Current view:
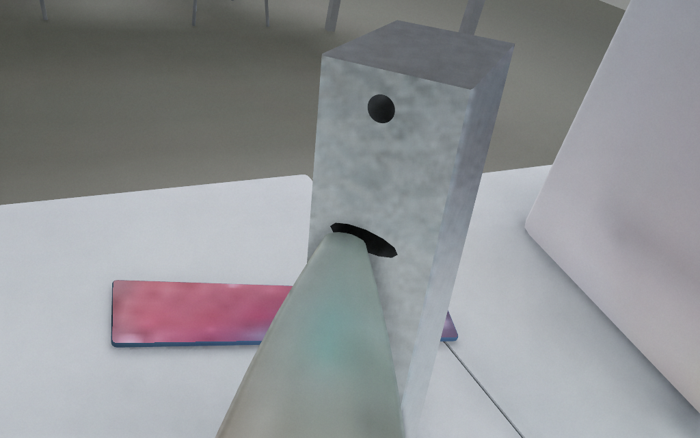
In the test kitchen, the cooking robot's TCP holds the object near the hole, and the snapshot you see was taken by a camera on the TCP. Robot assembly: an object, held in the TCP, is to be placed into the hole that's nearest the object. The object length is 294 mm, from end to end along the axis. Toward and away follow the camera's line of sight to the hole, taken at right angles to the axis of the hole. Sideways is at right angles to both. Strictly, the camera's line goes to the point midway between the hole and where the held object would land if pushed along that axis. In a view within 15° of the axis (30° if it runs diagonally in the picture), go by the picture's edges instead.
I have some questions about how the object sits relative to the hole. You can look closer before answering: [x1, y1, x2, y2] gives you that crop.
[160, 58, 540, 438]
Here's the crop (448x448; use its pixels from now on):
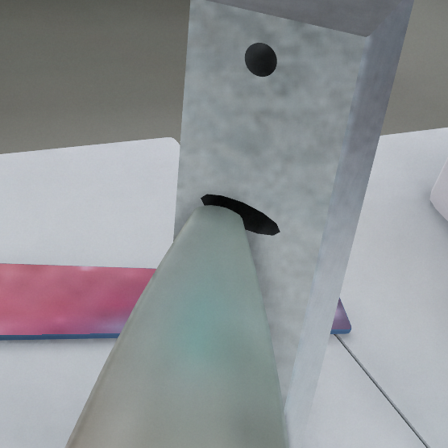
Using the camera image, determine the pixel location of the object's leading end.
[218, 210]
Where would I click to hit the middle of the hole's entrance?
[239, 214]
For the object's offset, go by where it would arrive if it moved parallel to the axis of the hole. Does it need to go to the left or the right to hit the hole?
right
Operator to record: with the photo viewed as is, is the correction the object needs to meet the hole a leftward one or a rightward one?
Rightward
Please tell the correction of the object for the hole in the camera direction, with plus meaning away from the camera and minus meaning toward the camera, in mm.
+0.9 mm
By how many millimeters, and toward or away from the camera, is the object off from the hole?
0.9 mm toward the camera.
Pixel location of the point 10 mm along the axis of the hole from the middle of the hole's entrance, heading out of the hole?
[211, 249]
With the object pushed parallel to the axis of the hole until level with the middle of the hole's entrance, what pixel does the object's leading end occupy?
[228, 198]
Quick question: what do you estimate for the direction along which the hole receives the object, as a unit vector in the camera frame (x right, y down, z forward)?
[0.42, -0.44, 0.79]
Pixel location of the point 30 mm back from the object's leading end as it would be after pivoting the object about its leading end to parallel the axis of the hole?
[101, 340]
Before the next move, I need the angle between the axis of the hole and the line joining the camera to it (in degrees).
38°
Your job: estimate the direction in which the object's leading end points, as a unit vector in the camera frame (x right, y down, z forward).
[0.08, -0.51, 0.85]
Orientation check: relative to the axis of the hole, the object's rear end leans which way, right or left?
right
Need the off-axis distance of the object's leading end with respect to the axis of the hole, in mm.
2.9 mm
